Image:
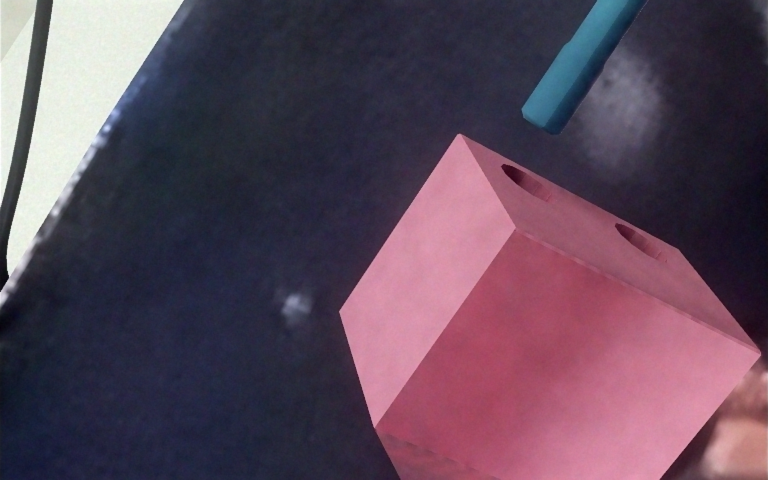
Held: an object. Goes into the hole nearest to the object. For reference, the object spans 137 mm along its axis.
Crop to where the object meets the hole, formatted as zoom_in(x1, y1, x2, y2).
zoom_in(450, 0, 760, 310)
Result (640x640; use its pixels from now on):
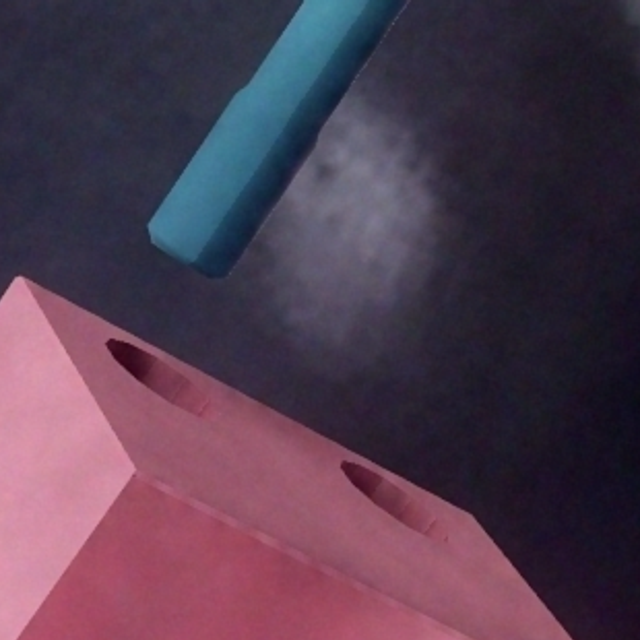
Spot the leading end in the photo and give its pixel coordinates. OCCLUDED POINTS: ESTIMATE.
[180, 261]
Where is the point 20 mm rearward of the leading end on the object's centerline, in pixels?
[280, 114]
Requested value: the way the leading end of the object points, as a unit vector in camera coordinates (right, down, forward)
[-0.55, 0.82, 0.16]
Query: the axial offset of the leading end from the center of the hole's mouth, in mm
10.8
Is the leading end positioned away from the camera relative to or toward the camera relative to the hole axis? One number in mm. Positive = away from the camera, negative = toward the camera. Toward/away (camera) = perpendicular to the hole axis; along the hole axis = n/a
+7.6
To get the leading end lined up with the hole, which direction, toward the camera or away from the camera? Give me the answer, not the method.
Toward
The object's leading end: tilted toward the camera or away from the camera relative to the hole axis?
Toward
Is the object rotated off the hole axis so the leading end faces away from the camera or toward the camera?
Toward
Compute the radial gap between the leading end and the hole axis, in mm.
9.6
